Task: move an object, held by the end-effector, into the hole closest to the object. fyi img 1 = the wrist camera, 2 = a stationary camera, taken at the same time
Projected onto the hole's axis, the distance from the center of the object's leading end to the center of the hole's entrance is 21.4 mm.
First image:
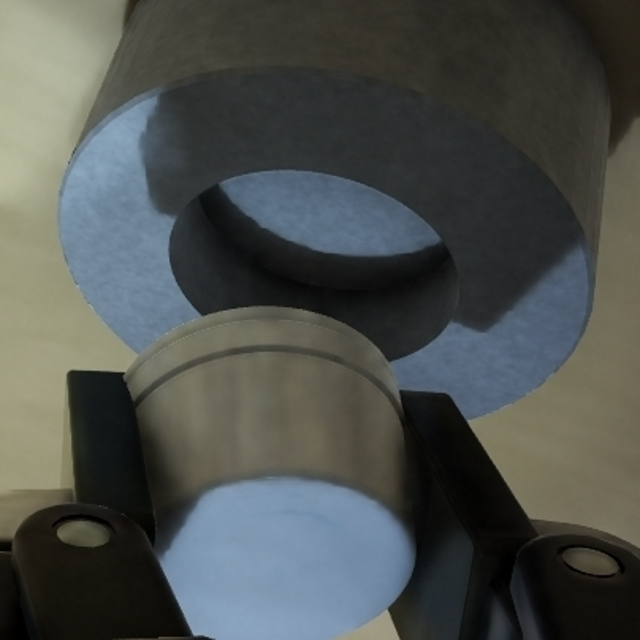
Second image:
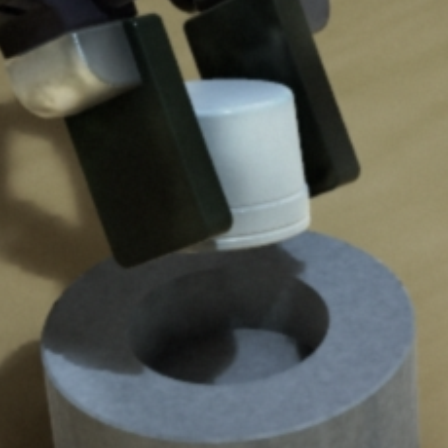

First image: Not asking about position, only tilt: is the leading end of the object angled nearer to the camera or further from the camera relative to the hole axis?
Further
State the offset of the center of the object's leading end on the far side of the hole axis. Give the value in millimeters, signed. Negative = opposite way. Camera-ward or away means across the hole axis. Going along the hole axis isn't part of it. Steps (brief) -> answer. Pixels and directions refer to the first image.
The first image: leading end at (254, 410), hole at (309, 275)
The second image: leading end at (213, 228), hole at (227, 323)
Let g be the gap along the axis, d the offset away from the first image's camera, and s the offset to the right in the first image
s ≈ -2.3 mm
In the first image it looks 16.6 mm out along the axis: 0.76 g + 0.65 d + 0.01 s = 16.6
In the second image it looks 16.3 mm out along the axis: 0.82 g - 0.36 d + 0.45 s = 16.3
Solving: g = 21.4 mm, d = 0.6 mm
Final answer: 0.6
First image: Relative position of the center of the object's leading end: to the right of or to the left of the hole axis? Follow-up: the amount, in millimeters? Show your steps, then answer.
Leading end at (254, 410), hole at (309, 275)
Gap along the axis ≈ 21.4 mm
Pushed straight in, it lands at (290, 274)
Its miss has a component of 18.4 px to the left
Scale that way ≈ 8.14 px/mm
Offset = 18.4 / 8.14 = 2.3 mm
Final answer: Left, 2.3 mm
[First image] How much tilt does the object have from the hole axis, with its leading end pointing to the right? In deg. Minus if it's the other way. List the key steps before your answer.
Leading end at (254, 410)
20 mm back along its center line: (271, 545)
If it were straight, that would be at (215, 556)
The difference has a component of 51.3 px to the right
At about 9.54 px/mm, that's 51.3 / 9.54 = 5.4 mm
Its tail end leans asin(5.4 / 20) = 16° that way, so its leading end points to the left
Final answer: -16
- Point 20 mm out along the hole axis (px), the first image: (276, 402)
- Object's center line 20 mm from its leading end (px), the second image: (206, 113)
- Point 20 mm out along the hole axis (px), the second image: (219, 228)
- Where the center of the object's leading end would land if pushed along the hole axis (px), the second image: (223, 331)
